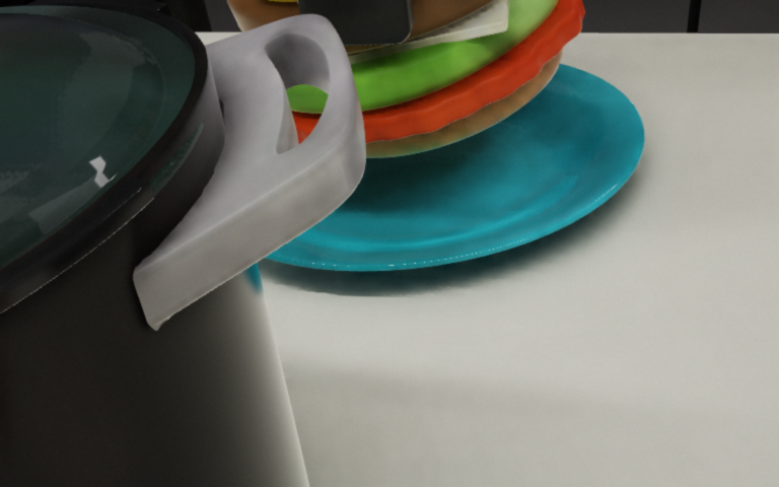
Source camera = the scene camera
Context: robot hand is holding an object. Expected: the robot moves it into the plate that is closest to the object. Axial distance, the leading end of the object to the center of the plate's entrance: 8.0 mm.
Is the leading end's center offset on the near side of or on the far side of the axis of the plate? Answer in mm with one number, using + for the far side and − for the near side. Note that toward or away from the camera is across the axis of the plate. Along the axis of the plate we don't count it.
15.6
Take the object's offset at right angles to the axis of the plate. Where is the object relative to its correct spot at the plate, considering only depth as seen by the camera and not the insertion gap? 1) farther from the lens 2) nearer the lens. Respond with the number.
1
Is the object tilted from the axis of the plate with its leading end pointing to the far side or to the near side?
Far side
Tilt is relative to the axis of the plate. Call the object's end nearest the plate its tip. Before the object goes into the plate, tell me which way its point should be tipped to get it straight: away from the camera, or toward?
Toward
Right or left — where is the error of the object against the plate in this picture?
Right
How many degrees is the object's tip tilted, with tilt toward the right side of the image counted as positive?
7°
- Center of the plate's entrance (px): (421, 154)
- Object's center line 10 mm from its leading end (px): (420, 51)
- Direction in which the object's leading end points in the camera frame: [0.30, 0.80, 0.53]
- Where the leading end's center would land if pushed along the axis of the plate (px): (438, 121)
